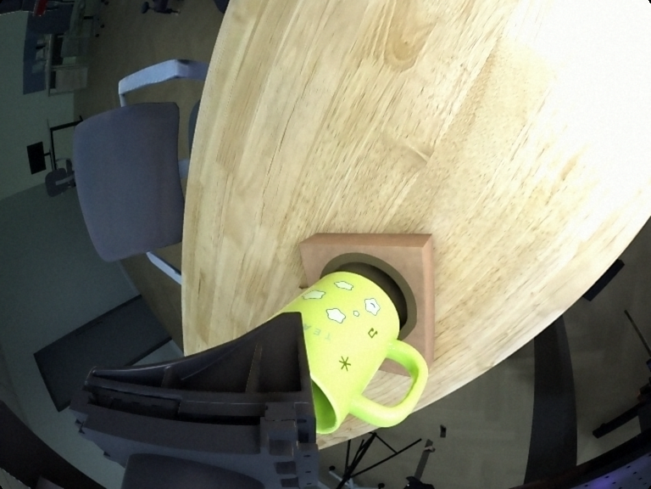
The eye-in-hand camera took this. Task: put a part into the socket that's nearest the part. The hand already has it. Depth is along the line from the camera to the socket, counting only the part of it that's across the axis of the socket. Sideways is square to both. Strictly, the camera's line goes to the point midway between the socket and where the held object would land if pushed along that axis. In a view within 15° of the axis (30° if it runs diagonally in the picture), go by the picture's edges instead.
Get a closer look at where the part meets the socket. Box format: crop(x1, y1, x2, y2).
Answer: crop(250, 190, 480, 420)
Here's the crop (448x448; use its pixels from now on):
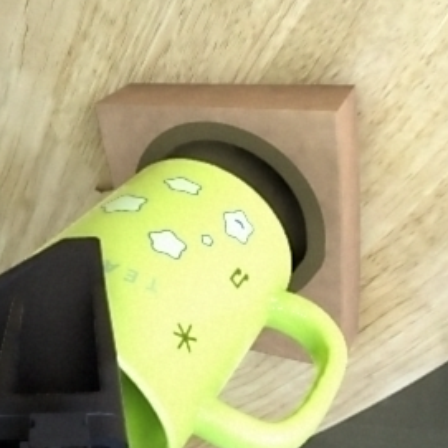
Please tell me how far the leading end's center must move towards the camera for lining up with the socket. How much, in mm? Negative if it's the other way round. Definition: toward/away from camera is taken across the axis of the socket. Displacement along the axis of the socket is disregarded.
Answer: -14.1
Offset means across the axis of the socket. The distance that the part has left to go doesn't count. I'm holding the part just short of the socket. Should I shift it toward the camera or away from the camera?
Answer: I should shift it away from the camera.
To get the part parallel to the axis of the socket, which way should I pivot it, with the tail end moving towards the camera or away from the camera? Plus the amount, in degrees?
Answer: 1° towards
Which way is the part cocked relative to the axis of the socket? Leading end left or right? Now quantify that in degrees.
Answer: 0°
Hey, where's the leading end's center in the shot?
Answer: (204, 241)
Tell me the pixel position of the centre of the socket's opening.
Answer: (223, 220)
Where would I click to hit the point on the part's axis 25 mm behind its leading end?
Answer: (174, 274)
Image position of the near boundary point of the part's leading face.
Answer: (252, 186)
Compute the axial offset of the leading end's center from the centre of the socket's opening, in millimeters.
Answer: 33.9
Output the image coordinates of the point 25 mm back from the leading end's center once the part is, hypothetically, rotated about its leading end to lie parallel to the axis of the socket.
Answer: (175, 274)
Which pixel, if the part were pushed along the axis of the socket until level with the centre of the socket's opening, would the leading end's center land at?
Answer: (237, 203)
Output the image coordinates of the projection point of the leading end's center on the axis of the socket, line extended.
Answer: (190, 258)
